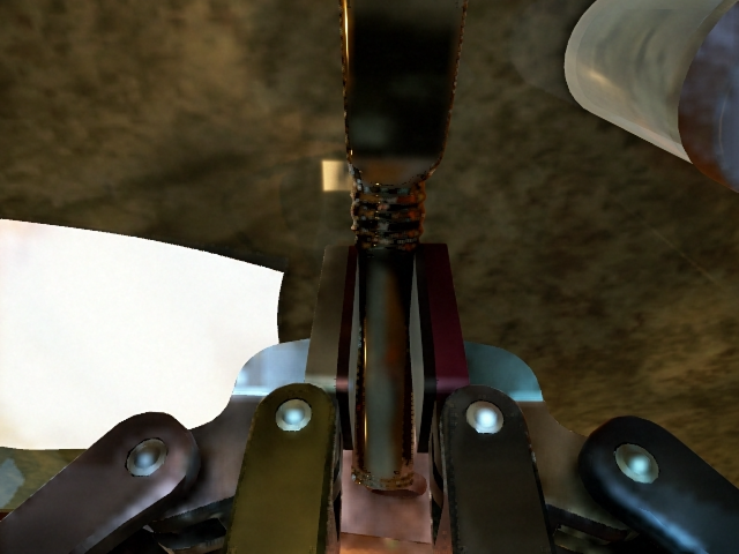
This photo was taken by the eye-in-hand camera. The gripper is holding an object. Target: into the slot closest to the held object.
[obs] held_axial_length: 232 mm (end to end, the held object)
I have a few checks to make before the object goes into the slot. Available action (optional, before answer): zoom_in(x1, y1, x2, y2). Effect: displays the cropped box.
zoom_in(250, 320, 460, 530)
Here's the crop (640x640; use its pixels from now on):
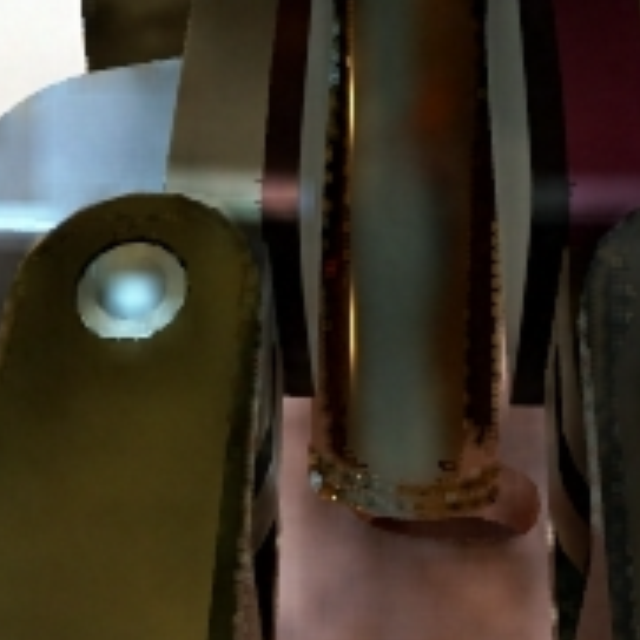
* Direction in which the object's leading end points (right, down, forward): [0.01, 0.79, 0.61]
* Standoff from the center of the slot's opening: 10.7 mm

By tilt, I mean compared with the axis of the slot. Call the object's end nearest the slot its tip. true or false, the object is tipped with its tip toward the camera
true

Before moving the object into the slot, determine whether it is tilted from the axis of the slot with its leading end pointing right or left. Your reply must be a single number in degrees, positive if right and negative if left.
-1
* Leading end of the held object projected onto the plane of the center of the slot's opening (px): (405, 516)
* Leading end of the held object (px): (403, 487)

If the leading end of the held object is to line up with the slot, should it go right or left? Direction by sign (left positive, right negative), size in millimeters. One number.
-4.6

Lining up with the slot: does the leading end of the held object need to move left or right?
Right

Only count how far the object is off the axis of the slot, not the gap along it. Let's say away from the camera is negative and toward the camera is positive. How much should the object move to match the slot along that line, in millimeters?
-2.3 mm

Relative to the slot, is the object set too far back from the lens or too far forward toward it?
Too far forward toward the lens, 2.3 mm.
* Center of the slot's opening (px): (443, 496)
